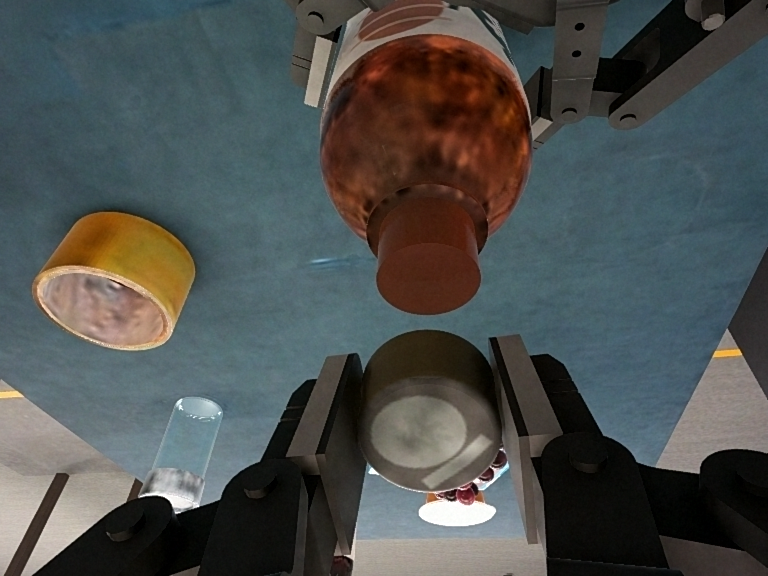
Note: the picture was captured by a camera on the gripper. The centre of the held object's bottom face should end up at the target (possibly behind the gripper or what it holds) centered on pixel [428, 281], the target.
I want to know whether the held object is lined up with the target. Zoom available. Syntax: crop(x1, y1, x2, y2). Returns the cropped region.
crop(270, 200, 590, 520)
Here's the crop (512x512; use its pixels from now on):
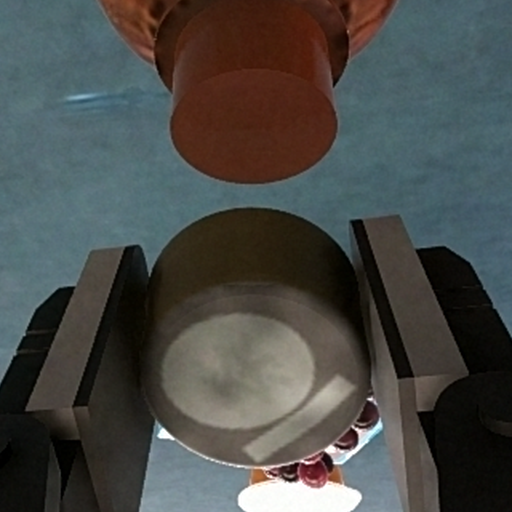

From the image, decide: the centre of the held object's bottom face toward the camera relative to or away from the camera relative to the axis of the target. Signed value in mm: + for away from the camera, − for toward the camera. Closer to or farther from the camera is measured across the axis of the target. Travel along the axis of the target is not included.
+14

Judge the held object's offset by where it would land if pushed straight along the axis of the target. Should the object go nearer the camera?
Yes

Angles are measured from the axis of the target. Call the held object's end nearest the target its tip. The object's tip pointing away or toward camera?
away

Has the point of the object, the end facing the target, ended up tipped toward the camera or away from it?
Away from it
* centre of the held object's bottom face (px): (252, 301)
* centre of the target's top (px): (253, 131)
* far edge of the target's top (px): (254, 184)
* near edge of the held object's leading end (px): (249, 206)
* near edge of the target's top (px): (251, 68)
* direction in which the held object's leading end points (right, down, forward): [0.07, -0.37, 0.93]
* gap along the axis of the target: 21 mm
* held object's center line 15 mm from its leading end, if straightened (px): (255, 399)
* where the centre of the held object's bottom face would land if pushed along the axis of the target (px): (249, 191)
